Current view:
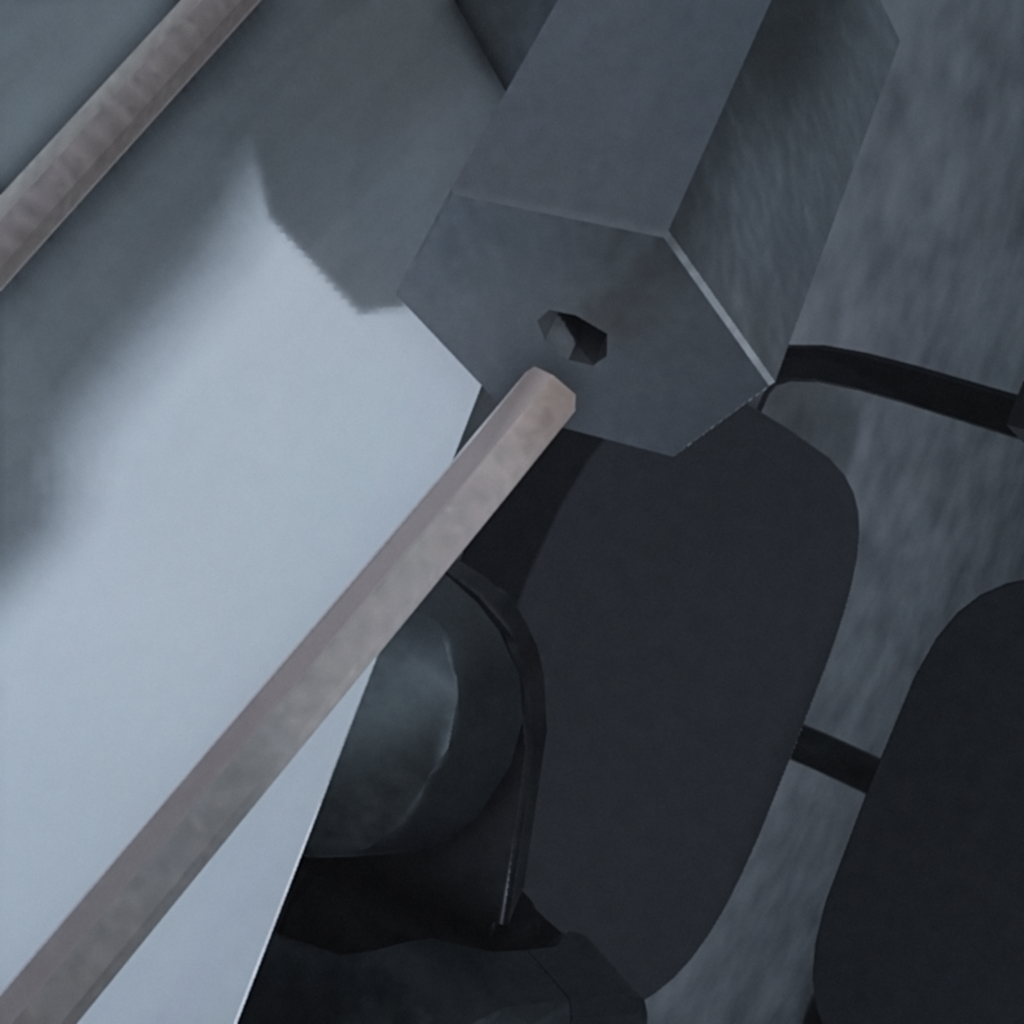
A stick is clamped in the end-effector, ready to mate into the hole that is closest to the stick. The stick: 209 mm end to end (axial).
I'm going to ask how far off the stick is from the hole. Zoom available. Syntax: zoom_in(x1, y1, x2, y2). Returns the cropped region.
zoom_in(340, 270, 720, 650)
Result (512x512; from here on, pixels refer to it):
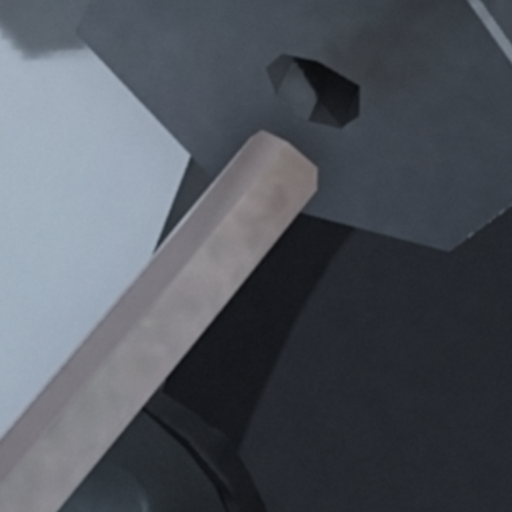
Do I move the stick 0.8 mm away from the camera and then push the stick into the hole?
No. That move goes the wrong way. Swing the stick's tail end 13 deg right and 3 deg toward the camera, pivoting on its leading end. Move the stick 0.8 mm toward the camera. Then slide it straight in.
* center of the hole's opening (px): [314, 92]
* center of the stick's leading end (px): [284, 162]
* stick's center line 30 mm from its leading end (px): [46, 450]
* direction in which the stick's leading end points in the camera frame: [0.58, -0.73, 0.36]
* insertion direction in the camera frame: [0.38, -0.83, 0.42]
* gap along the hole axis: 6.7 mm
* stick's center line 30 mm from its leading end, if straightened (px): [129, 493]
